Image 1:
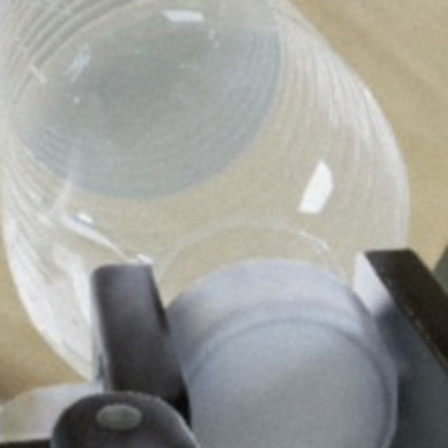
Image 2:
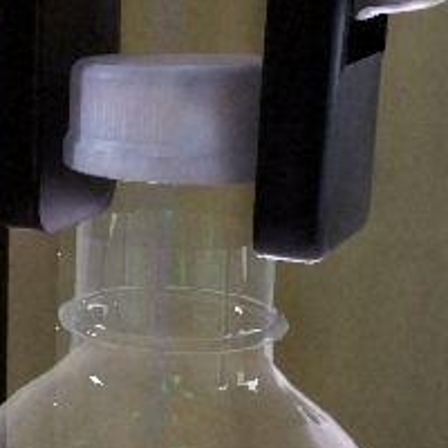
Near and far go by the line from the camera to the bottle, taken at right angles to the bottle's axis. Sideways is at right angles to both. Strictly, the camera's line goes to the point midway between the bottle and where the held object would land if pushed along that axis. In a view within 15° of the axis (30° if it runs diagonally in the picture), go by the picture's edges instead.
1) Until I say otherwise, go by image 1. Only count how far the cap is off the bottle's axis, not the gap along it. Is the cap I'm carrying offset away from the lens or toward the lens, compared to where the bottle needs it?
It's offset toward the lens.

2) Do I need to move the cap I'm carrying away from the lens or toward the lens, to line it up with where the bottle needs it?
I need to move it away from the lens.

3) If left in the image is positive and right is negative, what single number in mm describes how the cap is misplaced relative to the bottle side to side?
+0.8 mm

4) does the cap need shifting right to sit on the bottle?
yes

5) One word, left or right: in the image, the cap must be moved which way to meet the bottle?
right
